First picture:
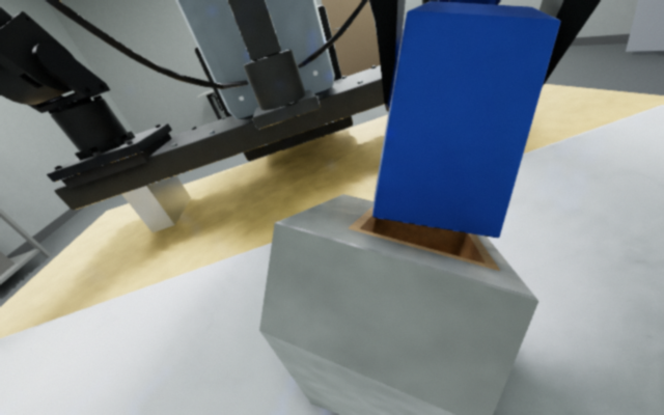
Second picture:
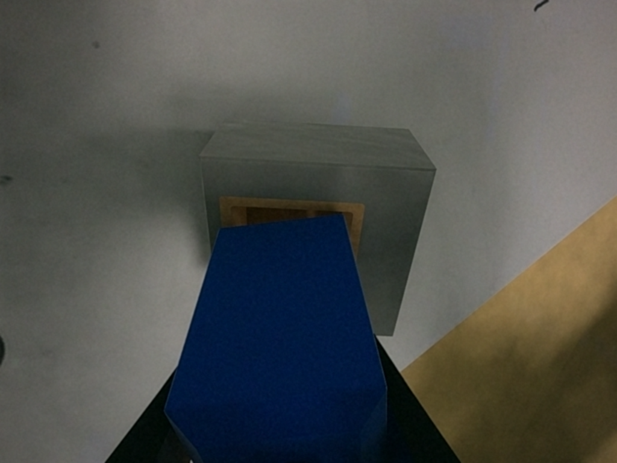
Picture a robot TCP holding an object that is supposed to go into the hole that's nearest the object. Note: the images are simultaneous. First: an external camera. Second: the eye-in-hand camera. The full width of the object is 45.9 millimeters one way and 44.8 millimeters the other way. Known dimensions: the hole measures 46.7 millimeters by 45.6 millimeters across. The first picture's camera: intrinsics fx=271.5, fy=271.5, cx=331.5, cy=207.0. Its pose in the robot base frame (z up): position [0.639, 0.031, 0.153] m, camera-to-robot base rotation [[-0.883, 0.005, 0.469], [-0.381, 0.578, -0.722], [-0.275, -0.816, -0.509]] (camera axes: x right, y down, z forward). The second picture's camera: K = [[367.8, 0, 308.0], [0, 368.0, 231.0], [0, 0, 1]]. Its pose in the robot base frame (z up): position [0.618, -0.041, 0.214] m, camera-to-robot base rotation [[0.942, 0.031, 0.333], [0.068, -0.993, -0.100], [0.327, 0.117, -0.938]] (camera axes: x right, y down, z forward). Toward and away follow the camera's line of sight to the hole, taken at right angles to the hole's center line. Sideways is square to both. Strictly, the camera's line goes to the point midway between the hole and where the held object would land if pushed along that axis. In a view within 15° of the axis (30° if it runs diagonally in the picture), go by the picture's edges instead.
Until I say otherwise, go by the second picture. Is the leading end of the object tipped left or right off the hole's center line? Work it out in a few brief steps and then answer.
Leading end at [289, 269]
50 mm back along its center line: [289, 380]
If it were straight, that would be at [279, 381]
The difference has a component of 9.4 px right
At about 3.58 px/mm, that's 9.4 / 3.58 = 2.6 mm
Its tail end leans asin(2.6 / 50) = 3° that way, so its leading end points left
So: left
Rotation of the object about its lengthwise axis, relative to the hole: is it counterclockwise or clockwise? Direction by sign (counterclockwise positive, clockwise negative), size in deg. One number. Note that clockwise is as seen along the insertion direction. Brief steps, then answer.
Across its leading end, its midline runs from [231, 275] to [347, 262]
Matched to the hole, that would run from [230, 268] to [346, 269]
So it's rolled about 9° counterclockwise
So: 9
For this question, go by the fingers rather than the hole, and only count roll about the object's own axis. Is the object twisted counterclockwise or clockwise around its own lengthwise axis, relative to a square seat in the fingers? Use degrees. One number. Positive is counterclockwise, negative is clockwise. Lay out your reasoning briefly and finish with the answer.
Across its leading end, its midline runs from [231, 275] to [347, 262]
Square in the fingers, that would run from [230, 268] to [347, 269]
So it's rolled about 9° counterclockwise
So: 9
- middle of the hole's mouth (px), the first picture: [419, 230]
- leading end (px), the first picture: [424, 214]
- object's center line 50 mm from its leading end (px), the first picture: [449, 95]
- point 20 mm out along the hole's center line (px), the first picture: [431, 187]
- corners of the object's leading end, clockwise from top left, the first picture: [373, 197], [462, 211], [500, 238], [372, 217]
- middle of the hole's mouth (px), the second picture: [290, 257]
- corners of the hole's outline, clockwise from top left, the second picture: [230, 205], [353, 212], [341, 300], [236, 295]
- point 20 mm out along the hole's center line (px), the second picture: [287, 290]
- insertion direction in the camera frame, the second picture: [0.01, -0.54, 0.84]
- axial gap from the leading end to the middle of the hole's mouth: 7.9 mm
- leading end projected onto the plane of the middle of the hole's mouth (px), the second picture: [290, 256]
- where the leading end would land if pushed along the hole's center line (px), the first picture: [419, 230]
